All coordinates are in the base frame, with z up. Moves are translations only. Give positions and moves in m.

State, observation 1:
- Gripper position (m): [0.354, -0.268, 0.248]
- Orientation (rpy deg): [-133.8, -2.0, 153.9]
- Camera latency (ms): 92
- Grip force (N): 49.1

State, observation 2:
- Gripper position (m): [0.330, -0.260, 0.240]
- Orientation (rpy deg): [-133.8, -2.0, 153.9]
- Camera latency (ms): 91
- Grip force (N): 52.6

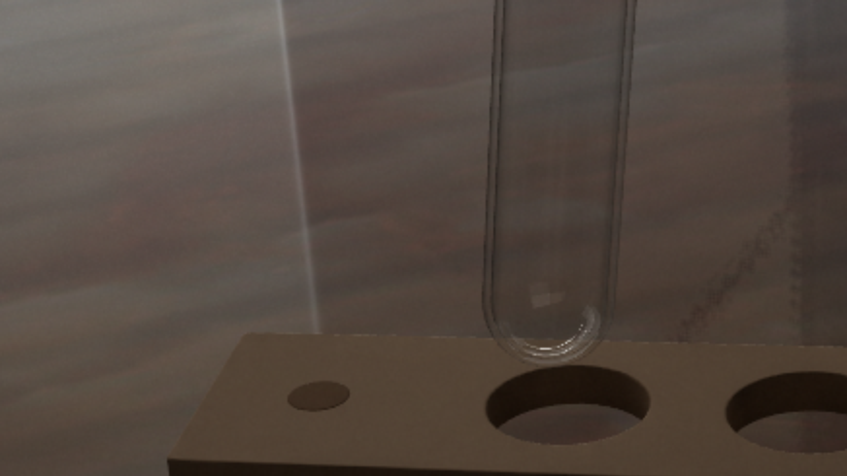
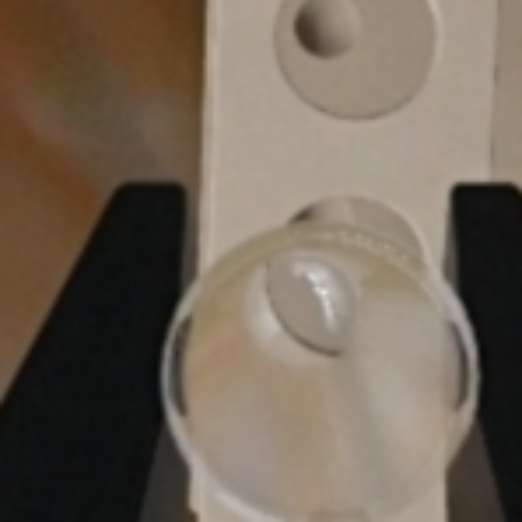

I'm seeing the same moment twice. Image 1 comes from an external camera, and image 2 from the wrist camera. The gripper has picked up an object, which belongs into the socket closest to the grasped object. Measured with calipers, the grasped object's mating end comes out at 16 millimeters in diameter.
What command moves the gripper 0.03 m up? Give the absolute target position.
[0.330, -0.260, 0.270]
